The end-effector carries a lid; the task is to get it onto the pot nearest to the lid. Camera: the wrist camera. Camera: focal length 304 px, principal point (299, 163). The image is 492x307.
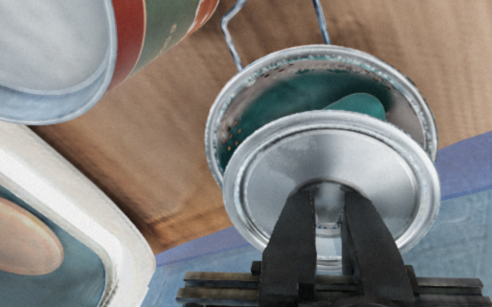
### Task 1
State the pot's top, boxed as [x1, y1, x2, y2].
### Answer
[203, 45, 439, 238]
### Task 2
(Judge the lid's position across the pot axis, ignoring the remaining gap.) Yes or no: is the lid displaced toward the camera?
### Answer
No
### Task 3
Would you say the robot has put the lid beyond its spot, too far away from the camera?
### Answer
Yes
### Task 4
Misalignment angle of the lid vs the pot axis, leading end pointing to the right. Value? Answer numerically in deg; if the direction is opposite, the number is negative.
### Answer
+0.6
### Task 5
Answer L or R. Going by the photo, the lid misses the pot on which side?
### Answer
R
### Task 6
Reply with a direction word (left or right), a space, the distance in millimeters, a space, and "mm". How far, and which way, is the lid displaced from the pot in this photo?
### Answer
right 5.2 mm
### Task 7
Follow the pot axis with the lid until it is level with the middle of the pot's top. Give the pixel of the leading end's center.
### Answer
(327, 201)
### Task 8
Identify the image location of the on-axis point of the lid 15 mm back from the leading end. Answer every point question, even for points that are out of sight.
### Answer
(327, 227)
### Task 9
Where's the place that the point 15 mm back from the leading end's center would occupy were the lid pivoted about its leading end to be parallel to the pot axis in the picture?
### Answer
(327, 227)
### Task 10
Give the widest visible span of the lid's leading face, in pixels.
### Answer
214 px
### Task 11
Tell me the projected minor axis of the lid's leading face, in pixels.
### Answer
158 px
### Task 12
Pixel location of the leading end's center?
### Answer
(327, 203)
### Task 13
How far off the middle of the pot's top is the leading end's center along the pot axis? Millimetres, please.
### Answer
2.0 mm
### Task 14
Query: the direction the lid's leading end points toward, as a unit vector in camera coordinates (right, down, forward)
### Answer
[0.09, -0.59, 0.80]
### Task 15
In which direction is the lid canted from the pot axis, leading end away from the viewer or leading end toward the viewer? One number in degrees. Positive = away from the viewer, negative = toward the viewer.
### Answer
+0.5
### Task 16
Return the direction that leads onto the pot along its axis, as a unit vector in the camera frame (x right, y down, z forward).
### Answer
[0.08, -0.60, 0.80]
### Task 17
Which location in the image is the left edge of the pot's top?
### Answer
(205, 160)
